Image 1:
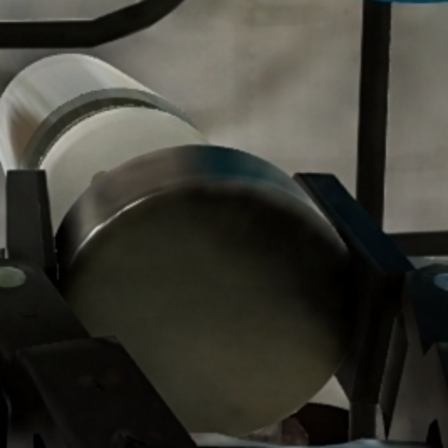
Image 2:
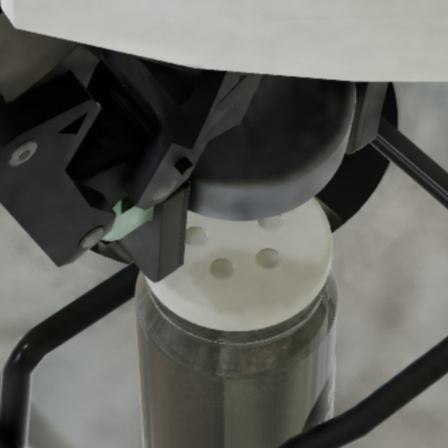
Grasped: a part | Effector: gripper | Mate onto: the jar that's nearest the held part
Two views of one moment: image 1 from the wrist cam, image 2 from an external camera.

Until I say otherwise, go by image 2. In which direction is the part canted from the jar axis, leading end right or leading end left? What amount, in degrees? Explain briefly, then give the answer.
Leading end at (236, 122)
10 mm back along its center line: (239, 96)
If it were straight, that would be at (235, 89)
The difference has a component of 3.9 px right
At about 5.27 px/mm, that's 3.9 / 5.27 = 0.7 mm
Its rear end leans asin(0.7 / 10) = 4° that way, so its leading end points left
Final answer: left, 4 degrees

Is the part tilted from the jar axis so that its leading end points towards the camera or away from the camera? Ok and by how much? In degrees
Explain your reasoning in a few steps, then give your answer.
If it were straight, the part would be seen about 39° from end-on
It's seen about 30° from end-on
Its rear end leans 39 - 30 = 9° towards the camera, so its leading end points away from the camera
Final answer: away, 9 degrees
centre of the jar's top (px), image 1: (135, 211)
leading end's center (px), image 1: (185, 272)
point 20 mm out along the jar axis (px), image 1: (159, 242)
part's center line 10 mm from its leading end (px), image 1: (199, 305)
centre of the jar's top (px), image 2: (236, 237)
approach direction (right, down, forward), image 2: [0.03, 0.59, 0.81]
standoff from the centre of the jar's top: 36.5 mm
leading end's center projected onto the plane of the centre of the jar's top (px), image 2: (237, 236)
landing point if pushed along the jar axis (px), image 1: (137, 210)
